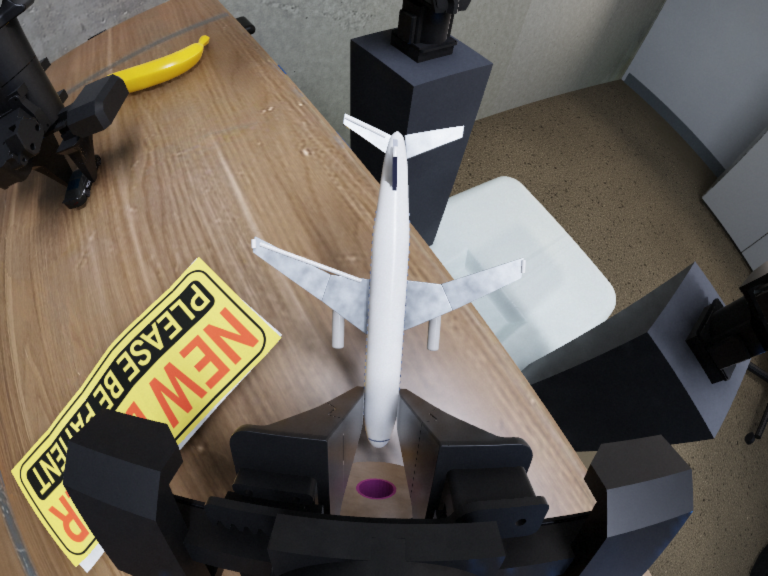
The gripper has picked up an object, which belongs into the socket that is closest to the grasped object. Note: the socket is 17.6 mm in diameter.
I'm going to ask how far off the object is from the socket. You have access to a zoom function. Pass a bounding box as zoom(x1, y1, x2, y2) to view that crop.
zoom(280, 350, 470, 540)
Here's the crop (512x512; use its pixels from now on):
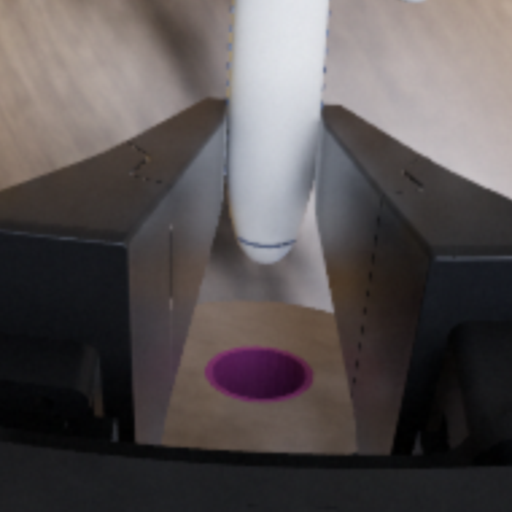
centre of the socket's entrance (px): [259, 373]
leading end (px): [264, 261]
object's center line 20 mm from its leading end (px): [269, 161]
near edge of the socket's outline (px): [257, 398]
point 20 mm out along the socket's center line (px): [264, 283]
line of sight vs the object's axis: 60°
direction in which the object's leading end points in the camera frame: [-0.05, 0.99, 0.09]
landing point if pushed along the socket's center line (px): [256, 381]
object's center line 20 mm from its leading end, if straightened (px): [270, 158]

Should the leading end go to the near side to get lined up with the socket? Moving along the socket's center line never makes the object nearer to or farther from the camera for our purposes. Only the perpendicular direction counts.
no

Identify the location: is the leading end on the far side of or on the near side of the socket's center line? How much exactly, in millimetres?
3 mm to the near side
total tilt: 3°
